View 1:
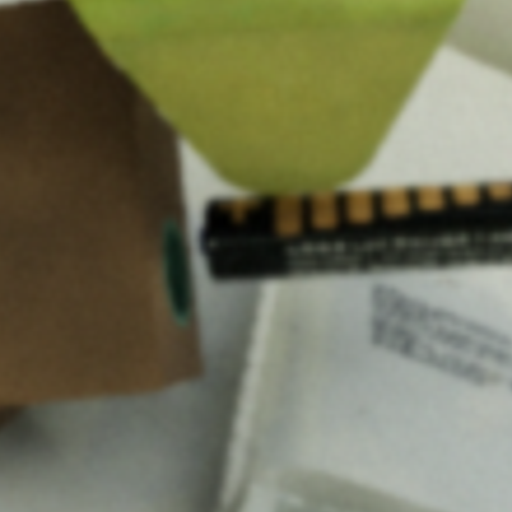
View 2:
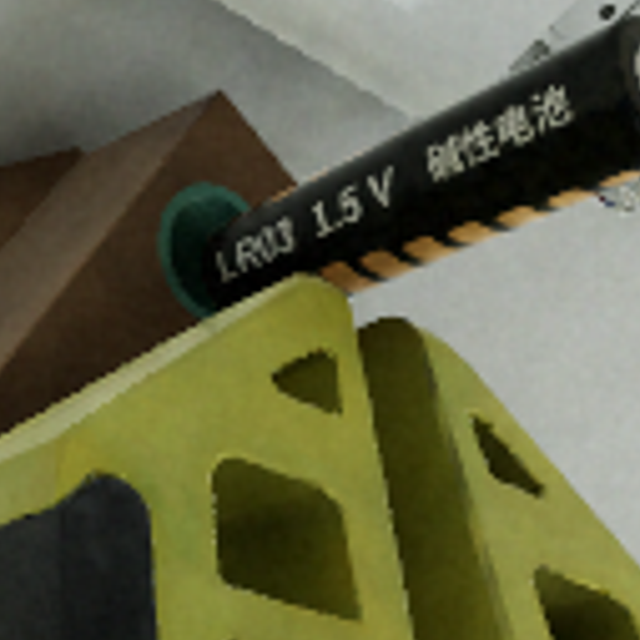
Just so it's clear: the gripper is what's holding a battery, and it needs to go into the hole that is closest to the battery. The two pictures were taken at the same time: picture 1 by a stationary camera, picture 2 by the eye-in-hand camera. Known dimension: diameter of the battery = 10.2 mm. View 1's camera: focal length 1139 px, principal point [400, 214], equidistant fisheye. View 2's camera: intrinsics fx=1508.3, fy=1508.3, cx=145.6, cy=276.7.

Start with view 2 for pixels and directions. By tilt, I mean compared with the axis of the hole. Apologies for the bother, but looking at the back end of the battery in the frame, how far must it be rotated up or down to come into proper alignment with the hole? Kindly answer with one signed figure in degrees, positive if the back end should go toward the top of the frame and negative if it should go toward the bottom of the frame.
-5°
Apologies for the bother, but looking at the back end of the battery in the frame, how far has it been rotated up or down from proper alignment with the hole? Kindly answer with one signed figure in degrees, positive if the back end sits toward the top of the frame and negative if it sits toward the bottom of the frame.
+5°
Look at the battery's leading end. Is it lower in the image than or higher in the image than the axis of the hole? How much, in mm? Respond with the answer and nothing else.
3 mm lower
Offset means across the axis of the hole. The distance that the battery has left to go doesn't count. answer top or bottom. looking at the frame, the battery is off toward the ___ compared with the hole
bottom
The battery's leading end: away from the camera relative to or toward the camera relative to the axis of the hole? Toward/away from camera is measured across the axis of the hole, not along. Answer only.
Toward
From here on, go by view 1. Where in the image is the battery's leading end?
[200, 241]
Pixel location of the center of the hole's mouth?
[176, 272]
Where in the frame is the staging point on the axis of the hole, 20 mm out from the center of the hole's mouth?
[340, 252]
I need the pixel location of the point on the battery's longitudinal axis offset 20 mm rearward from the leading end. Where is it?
[367, 231]
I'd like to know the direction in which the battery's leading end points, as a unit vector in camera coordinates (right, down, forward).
[-1.00, 0.06, -0.04]
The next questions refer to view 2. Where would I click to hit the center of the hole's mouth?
[217, 254]
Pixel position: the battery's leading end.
[236, 281]
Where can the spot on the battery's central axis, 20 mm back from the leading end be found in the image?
[398, 206]
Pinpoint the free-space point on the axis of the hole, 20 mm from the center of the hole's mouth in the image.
[375, 198]
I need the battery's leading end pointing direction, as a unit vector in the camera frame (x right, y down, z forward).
[-0.58, 0.29, 0.76]
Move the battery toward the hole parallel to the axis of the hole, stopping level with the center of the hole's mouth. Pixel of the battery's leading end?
[210, 290]
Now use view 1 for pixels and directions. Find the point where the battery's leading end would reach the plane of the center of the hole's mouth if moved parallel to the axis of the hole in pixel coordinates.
[171, 245]
